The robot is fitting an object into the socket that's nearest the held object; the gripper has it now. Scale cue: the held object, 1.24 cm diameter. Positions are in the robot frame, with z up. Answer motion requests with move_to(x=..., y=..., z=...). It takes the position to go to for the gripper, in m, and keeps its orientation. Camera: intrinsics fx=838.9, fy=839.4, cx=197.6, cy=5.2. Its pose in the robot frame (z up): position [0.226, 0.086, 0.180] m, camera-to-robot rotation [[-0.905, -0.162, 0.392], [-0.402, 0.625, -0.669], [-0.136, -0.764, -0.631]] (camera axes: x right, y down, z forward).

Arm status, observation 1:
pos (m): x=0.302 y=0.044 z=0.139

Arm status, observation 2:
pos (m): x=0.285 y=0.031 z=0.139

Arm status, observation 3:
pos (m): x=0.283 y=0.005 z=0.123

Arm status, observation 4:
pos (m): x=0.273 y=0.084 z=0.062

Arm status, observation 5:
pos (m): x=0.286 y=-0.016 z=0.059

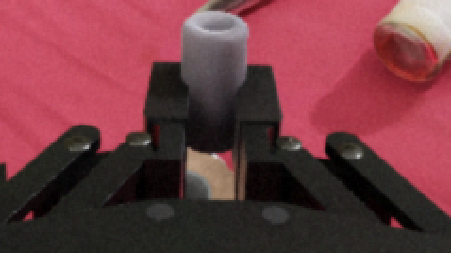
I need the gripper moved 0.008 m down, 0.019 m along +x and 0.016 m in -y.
move_to(x=0.305, y=-0.032, z=0.051)
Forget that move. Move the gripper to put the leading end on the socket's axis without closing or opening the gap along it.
move_to(x=0.295, y=-0.013, z=0.059)
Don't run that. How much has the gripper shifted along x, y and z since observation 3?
x=0.003 y=-0.021 z=-0.064
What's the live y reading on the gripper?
-0.016
